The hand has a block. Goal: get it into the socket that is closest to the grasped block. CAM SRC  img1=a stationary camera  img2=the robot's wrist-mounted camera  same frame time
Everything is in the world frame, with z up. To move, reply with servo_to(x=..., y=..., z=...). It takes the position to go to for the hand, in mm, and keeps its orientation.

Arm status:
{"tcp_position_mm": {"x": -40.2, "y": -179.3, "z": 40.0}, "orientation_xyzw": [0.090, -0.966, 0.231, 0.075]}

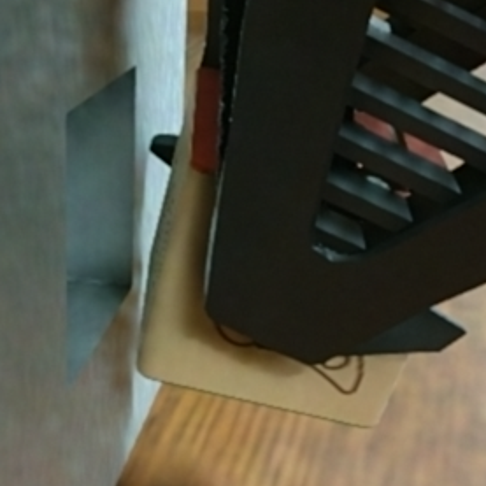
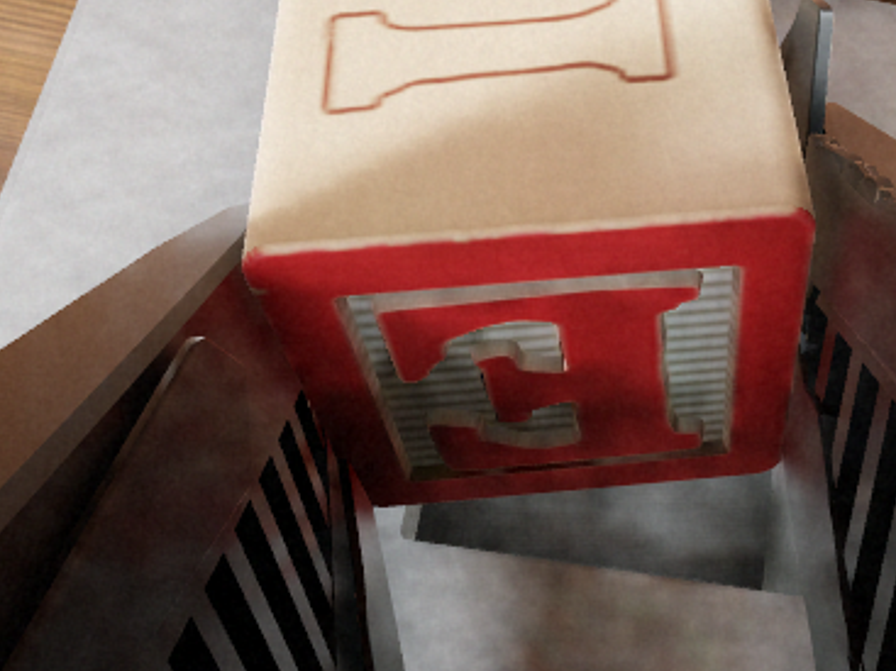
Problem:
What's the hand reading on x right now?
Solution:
-40.2 mm
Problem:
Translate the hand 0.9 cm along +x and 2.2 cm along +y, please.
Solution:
servo_to(x=-31.2, y=-157.3, z=40.0)
